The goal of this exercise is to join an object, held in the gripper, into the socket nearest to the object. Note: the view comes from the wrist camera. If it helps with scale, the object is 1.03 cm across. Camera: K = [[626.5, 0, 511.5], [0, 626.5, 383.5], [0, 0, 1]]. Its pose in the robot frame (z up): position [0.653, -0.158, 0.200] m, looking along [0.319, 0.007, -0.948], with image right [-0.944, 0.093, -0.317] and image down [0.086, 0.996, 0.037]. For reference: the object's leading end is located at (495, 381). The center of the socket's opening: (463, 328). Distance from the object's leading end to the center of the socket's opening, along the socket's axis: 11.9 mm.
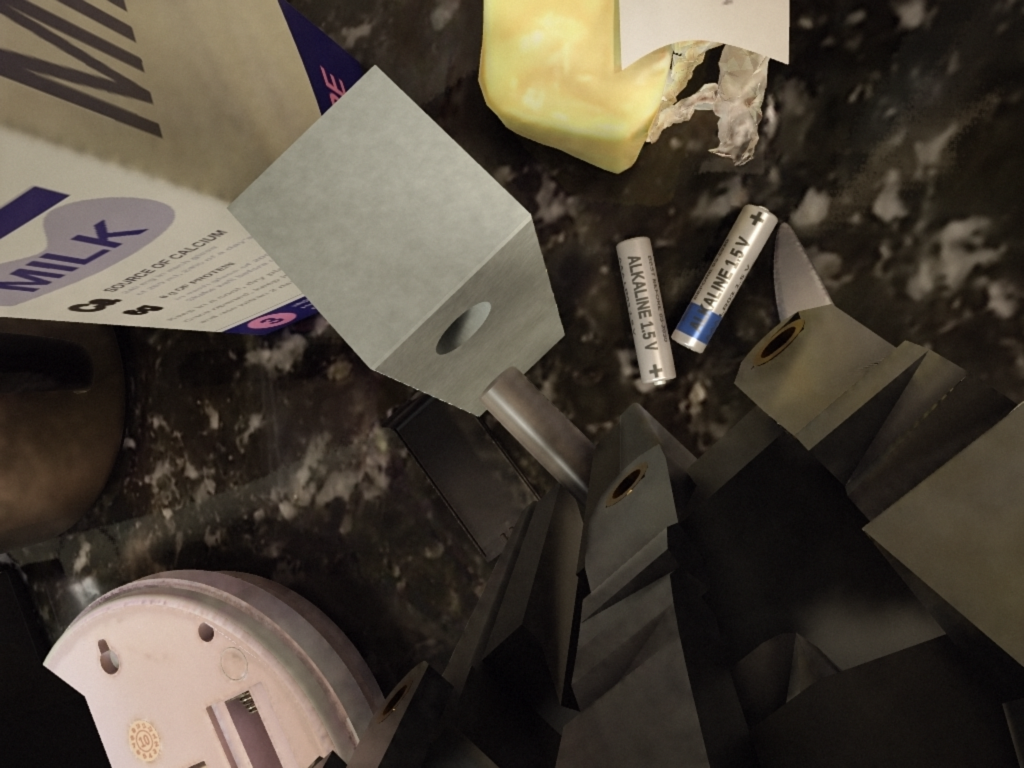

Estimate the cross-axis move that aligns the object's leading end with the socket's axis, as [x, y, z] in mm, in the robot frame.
[-2.7, -2.2, 2.0]
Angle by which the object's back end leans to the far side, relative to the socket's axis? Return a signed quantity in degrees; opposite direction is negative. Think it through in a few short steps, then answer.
If it were straight, the object would be seen about 77° from end-on
It's seen about 82° from end-on
Its back end leans 82 - 77 = 5° to the far side, so its leading end points to the near side
=> +5
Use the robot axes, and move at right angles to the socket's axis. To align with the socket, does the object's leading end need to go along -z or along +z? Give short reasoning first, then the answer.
Move right ≈ 2.8 mm, along [-0.74, -0.62, -0.26]
Move to the far side ≈ -2.8 mm, along [0.20, 0.17, -0.97]
z: 2.8 × -0.26 + -2.8 × -0.97 = 2.0 mm
=> +z
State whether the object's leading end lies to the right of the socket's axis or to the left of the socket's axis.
Left
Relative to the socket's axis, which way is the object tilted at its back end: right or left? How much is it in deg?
1° right
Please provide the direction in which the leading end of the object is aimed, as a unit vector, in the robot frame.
[0.64, -0.76, 0.09]
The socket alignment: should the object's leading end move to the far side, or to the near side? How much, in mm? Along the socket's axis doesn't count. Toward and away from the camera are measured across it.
2.8 mm to the near side
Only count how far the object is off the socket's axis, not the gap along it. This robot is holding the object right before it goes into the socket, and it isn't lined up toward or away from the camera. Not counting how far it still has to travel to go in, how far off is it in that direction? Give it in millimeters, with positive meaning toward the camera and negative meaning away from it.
-2.8 mm
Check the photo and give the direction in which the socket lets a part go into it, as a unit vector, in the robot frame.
[0.64, -0.77, 0.00]
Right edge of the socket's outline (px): (490, 303)
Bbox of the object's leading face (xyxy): [477, 363, 512, 399]
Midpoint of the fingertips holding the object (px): (616, 503)
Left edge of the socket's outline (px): (437, 353)
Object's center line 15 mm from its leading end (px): (546, 433)
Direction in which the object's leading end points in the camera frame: [-0.70, -0.70, 0.11]
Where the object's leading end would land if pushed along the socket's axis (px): (456, 341)
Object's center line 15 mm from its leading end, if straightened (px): (545, 434)
